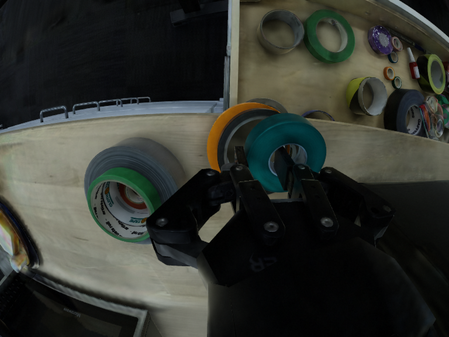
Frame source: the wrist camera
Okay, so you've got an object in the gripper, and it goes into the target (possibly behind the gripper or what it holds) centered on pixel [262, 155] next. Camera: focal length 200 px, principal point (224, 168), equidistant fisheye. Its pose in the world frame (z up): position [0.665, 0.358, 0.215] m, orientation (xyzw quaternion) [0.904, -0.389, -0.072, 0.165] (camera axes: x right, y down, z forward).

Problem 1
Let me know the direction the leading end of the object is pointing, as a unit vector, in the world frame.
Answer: [0.18, 0.19, -0.96]

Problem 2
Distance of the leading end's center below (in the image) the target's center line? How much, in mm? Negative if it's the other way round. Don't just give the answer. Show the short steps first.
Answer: Leading end at (282, 149), target at (262, 155)
Gap along the axis ≈ 21.9 mm
Pushed straight in, it lands at (276, 143)
Its miss has a component of 11.6 px up in the image
Scale that way ≈ 0.93 px/mm
Offset = 11.6 / 0.93 = 12.5 mm
Answer: -12.5

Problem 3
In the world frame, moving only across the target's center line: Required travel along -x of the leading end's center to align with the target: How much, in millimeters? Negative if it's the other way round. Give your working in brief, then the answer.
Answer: Move right ≈ -14.6 mm, along [0.69, -0.73, 0.00]
Move down in the image ≈ 12.4 mm, along [-0.73, -0.69, 0.00]
x: -14.6 × 0.69 + 12.4 × -0.73 = -19.1 mm
Answer: 19.1

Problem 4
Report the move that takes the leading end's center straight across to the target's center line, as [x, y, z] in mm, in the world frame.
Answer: [-19.0, 2.0, 0.0]

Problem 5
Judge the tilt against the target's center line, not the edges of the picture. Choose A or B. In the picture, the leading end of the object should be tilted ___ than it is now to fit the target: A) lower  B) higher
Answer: A

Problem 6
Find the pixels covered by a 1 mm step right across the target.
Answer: 0.9

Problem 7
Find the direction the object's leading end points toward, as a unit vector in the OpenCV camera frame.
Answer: [-0.02, -0.59, 0.81]

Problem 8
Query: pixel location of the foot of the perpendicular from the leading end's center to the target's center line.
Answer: (266, 161)
